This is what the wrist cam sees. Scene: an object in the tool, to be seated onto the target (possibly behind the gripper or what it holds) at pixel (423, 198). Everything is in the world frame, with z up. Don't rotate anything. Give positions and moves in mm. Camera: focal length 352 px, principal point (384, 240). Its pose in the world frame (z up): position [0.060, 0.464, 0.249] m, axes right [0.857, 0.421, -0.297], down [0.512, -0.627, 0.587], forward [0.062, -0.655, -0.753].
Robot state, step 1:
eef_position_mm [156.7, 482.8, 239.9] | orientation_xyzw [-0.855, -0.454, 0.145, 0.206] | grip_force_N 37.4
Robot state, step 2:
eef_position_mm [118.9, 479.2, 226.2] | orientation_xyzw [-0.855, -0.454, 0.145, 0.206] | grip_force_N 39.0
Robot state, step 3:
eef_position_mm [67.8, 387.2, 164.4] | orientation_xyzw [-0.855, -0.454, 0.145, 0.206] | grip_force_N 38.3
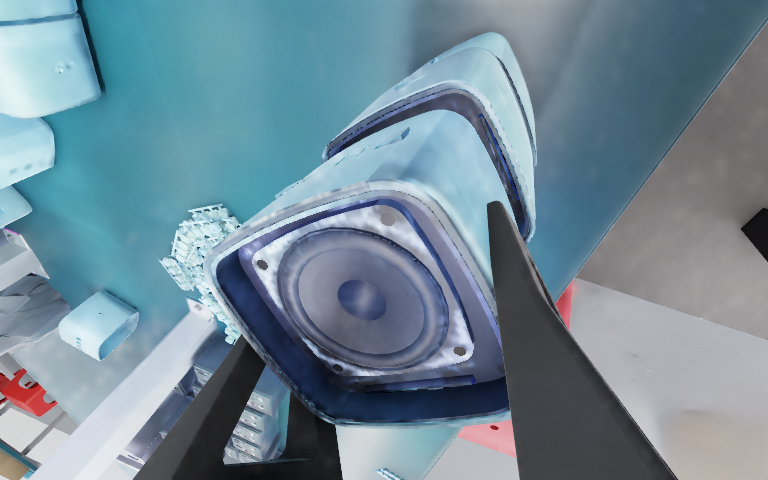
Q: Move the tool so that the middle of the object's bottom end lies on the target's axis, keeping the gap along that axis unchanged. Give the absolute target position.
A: [66.9, 395.4, 164.4]
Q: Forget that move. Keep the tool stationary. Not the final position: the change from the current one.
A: [0.0, 0.0, 0.0]
